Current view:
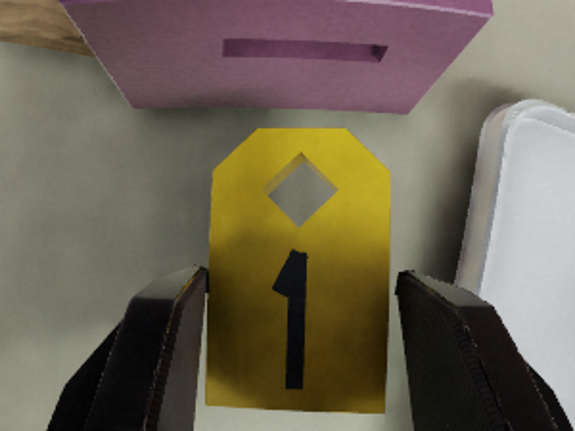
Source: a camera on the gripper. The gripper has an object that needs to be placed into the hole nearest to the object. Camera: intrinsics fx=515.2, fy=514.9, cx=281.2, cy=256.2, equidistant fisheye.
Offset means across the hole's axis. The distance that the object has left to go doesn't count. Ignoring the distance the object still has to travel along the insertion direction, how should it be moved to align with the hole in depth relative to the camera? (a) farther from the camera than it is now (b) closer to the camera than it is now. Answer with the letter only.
a
